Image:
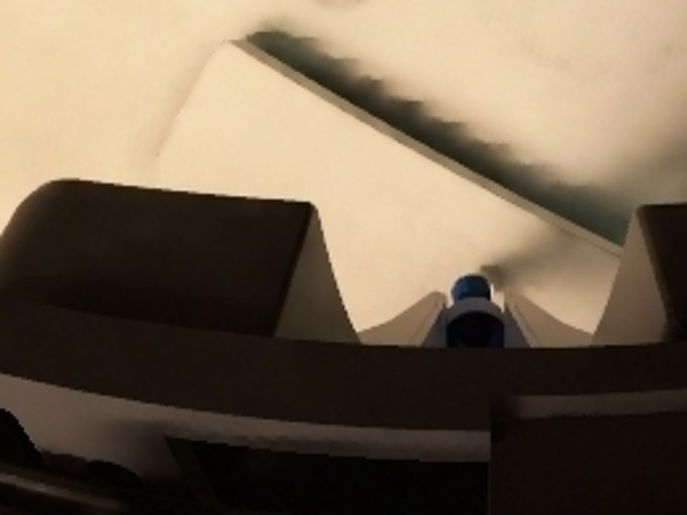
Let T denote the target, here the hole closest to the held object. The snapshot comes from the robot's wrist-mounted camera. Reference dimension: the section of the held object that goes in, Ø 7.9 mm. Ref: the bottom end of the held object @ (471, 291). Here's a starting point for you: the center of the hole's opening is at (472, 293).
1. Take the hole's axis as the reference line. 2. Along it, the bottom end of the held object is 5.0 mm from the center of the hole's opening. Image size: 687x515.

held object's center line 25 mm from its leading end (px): (475, 335)
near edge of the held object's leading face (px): (469, 274)
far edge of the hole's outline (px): (474, 311)
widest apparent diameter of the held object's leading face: 37 px
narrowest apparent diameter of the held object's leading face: 34 px
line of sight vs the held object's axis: 20°
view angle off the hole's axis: 19°
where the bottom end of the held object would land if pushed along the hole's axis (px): (470, 284)
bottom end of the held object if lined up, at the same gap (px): (473, 300)
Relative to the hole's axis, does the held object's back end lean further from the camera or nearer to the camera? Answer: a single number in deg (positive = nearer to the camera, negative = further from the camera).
-1
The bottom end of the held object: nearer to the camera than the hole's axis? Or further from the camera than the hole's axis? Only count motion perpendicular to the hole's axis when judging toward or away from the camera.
nearer
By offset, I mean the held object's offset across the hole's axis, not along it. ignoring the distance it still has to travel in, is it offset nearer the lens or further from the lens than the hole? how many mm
nearer the lens, 2 mm
